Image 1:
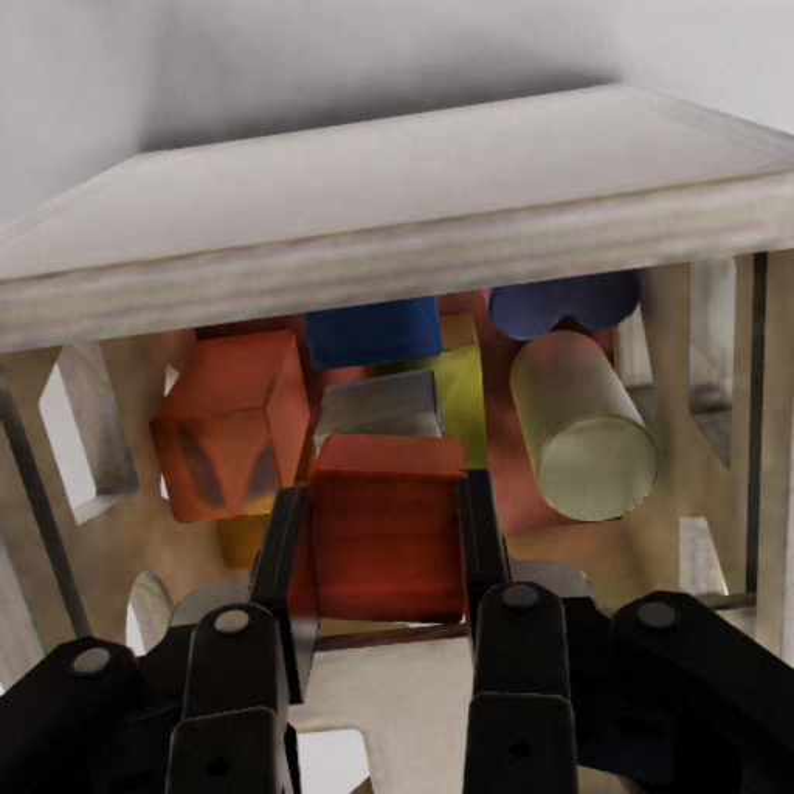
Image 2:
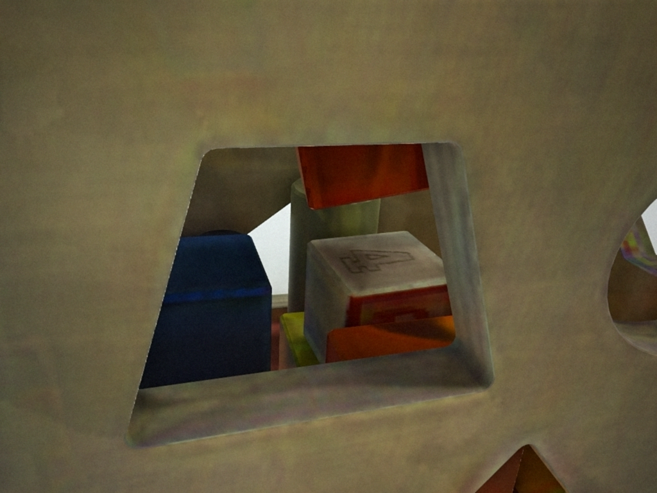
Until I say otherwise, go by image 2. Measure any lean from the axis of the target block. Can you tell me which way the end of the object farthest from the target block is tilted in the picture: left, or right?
Left
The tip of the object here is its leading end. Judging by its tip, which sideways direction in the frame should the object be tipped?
Left
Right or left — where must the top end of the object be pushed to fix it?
It must be pushed to the right.
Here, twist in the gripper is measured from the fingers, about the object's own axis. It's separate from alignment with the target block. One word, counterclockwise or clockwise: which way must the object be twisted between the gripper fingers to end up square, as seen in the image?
counterclockwise
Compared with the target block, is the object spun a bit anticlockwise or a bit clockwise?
clockwise
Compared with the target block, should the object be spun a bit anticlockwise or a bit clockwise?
anticlockwise
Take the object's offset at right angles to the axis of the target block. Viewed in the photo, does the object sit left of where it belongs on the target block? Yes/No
Yes
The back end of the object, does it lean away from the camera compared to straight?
No
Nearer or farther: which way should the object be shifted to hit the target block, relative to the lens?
Nearer
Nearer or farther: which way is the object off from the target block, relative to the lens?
Farther
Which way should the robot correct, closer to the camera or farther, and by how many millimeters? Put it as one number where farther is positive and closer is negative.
-2.8 mm
